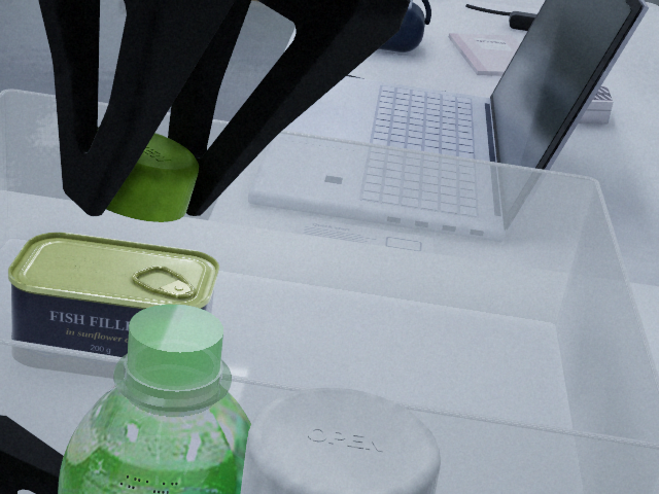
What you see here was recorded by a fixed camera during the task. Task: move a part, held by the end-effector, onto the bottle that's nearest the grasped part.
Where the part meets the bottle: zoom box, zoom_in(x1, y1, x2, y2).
zoom_in(0, 60, 320, 380)
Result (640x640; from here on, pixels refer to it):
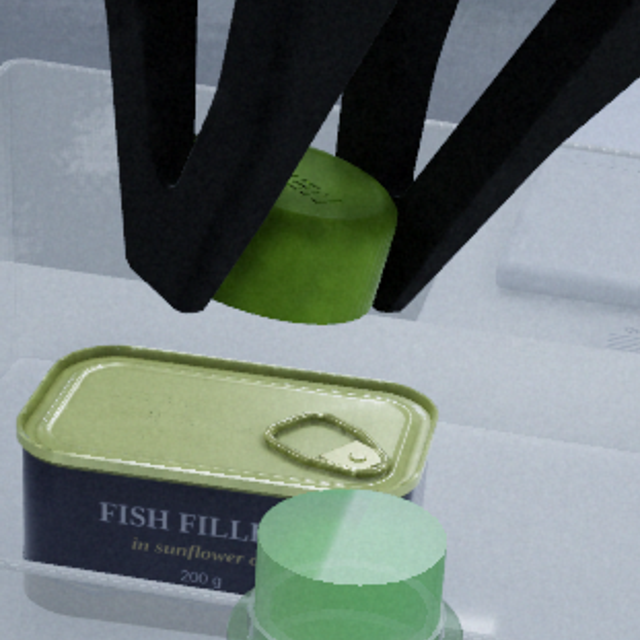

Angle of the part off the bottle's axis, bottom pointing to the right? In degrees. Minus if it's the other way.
-13

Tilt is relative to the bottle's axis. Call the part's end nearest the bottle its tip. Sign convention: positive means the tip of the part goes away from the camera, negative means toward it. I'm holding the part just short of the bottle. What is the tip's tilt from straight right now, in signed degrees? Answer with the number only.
-2

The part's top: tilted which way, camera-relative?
Away from the camera.

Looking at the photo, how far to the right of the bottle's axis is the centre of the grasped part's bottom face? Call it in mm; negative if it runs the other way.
-14.4

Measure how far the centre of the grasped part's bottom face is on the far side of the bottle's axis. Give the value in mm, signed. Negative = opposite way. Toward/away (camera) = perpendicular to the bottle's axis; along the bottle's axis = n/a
+5.8

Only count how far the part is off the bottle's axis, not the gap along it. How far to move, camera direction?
5.8 mm toward the camera.

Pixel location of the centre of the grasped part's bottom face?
[261, 269]

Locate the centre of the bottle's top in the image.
[353, 534]

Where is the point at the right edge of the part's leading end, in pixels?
[372, 300]

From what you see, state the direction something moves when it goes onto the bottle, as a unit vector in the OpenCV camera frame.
[-0.12, 0.89, 0.43]

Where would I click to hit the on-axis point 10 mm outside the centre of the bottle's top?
[358, 470]

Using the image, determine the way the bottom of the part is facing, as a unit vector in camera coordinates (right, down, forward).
[-0.33, 0.87, 0.36]

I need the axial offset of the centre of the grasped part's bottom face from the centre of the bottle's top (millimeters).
35.8 mm

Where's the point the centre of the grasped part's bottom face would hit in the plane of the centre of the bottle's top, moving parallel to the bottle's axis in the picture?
[248, 507]
